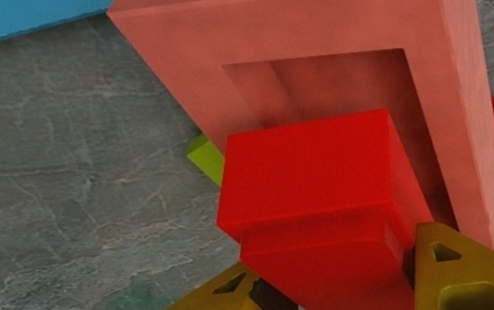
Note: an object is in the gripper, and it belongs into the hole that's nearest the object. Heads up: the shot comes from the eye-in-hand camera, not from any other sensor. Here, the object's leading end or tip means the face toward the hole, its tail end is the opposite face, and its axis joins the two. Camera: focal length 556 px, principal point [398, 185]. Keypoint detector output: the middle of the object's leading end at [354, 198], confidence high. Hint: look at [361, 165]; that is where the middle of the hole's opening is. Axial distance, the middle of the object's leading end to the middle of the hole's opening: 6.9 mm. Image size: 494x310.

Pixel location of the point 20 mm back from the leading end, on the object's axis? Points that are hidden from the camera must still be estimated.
[354, 279]
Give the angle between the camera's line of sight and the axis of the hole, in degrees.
56 deg
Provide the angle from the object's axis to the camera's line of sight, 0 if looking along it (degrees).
62 deg
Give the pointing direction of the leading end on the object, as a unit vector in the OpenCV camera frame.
[-0.04, -0.87, 0.49]
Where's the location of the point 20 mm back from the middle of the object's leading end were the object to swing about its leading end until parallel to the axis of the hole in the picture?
[338, 276]
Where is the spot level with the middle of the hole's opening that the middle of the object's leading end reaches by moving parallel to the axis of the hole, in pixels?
[360, 174]
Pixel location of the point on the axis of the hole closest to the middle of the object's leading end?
[356, 190]
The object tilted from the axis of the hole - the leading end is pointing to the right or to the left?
left
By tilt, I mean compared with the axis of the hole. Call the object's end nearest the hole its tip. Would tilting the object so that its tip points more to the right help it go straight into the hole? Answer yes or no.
yes
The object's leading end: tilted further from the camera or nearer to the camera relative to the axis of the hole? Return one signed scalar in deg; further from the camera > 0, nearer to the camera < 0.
-2
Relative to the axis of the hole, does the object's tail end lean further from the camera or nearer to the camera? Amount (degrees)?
further, 2 deg
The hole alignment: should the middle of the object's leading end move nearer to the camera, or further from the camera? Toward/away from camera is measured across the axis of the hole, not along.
nearer
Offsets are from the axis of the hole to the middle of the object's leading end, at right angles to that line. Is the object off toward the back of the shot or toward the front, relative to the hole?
Toward the back
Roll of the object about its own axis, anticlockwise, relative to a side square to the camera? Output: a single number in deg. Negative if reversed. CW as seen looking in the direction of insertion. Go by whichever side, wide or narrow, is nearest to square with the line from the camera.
17
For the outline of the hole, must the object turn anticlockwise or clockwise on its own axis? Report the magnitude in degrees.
anticlockwise, 1 deg
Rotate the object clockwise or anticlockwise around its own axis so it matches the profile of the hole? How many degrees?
anticlockwise, 1 deg
